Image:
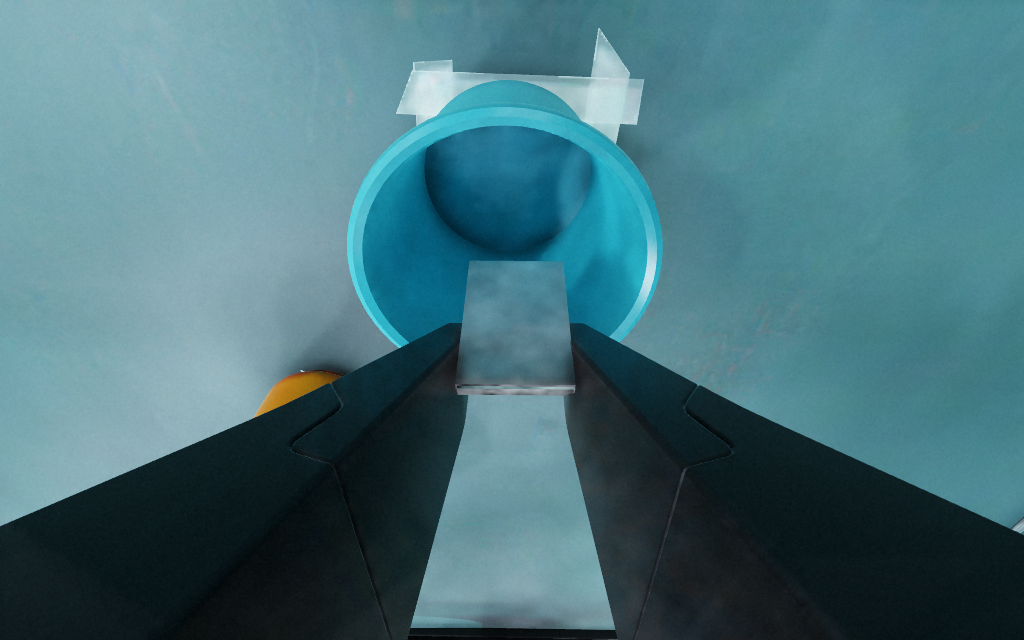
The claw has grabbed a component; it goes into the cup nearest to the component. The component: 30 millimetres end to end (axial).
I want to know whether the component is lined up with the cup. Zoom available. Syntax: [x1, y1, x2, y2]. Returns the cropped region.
[280, 0, 910, 630]
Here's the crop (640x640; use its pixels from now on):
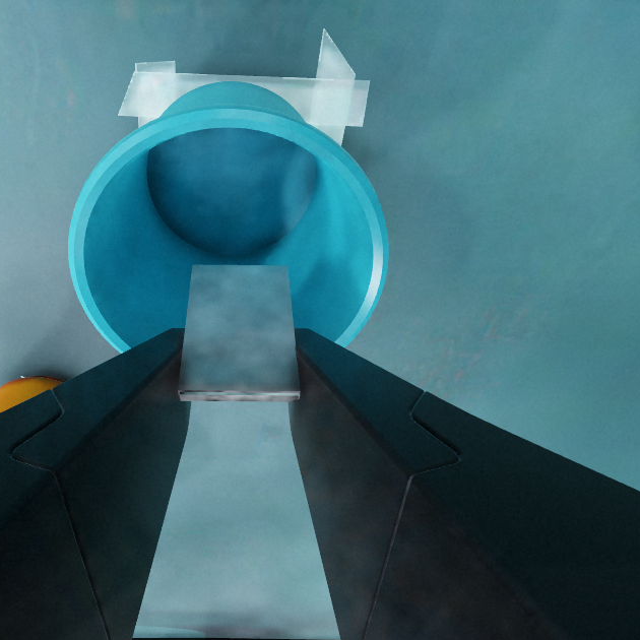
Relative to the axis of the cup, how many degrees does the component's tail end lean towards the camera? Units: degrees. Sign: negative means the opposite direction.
-10.2
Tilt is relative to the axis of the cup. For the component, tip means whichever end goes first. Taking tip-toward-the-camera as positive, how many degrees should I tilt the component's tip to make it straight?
-10.2 degrees
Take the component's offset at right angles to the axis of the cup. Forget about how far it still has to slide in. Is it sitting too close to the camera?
No
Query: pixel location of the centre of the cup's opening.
(228, 280)
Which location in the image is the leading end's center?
(239, 312)
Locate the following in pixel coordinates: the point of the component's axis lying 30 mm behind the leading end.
(238, 436)
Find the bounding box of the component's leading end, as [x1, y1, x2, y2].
[192, 263, 287, 352]
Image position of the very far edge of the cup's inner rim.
(228, 385)
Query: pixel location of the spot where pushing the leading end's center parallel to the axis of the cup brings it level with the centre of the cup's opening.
(239, 302)
